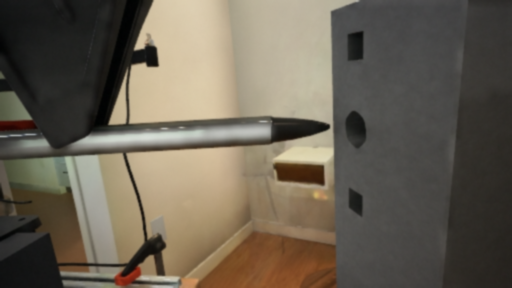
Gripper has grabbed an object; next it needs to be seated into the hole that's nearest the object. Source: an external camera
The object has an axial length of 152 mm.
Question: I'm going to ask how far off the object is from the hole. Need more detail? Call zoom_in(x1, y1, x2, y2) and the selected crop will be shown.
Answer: zoom_in(180, 30, 380, 230)
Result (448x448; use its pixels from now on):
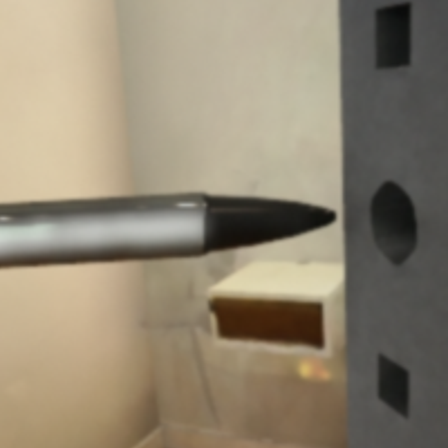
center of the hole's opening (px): (392, 223)
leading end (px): (334, 216)
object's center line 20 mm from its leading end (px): (195, 223)
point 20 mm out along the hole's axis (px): (266, 244)
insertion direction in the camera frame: [0.96, -0.16, 0.25]
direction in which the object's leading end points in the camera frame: [1.00, -0.05, 0.02]
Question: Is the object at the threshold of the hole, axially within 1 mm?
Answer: no
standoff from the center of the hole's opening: 8.7 mm
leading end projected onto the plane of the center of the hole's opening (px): (388, 208)
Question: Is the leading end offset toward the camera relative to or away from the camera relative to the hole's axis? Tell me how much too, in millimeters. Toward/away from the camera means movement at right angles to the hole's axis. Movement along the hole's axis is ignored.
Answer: 0.5 mm away
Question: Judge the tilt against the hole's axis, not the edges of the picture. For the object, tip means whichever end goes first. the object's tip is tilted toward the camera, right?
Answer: yes
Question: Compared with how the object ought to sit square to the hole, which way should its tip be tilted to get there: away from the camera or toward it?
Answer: Away from the camera
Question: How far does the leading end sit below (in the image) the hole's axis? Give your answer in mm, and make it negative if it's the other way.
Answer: -2.3
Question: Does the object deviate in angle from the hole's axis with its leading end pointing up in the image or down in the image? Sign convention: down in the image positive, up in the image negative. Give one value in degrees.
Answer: 6
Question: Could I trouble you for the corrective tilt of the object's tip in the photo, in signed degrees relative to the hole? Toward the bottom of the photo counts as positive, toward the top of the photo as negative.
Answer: -6°
